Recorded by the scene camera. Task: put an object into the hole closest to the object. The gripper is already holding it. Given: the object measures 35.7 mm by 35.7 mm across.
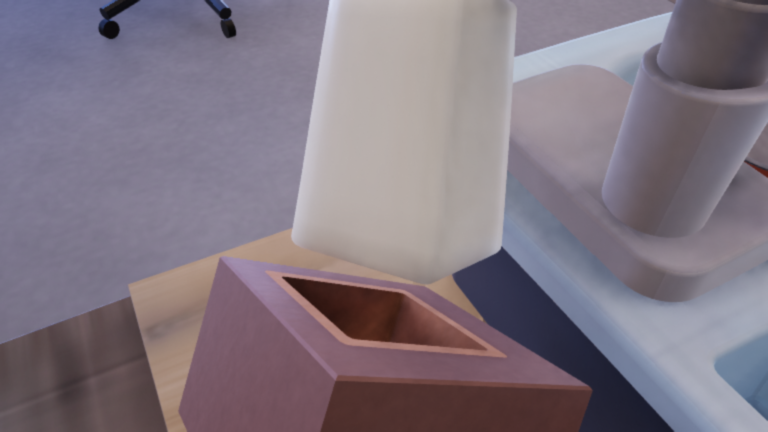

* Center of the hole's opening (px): (381, 311)
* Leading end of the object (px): (399, 251)
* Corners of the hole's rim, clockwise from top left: (279, 275), (402, 292), (490, 350), (350, 339)
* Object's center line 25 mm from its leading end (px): (411, 141)
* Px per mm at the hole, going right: 4.3
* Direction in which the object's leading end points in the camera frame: [-0.10, 0.97, 0.22]
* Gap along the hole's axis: 14.7 mm
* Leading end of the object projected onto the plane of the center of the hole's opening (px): (380, 311)
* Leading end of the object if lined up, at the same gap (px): (399, 251)
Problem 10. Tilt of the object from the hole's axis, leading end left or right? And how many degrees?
Right, 10.0°
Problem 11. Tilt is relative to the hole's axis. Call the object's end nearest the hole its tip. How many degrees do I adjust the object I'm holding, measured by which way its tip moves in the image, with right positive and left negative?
-10.0°
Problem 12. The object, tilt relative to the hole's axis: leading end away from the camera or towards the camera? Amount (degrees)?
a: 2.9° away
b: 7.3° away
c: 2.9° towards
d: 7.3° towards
b
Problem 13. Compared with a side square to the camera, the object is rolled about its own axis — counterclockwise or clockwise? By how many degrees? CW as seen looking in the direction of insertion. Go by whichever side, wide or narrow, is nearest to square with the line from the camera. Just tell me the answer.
Clockwise, 29.6°
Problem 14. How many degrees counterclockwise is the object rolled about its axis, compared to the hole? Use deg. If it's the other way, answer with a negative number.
26.7
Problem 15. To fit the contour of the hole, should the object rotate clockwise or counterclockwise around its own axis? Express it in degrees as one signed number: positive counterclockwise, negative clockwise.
-26.7
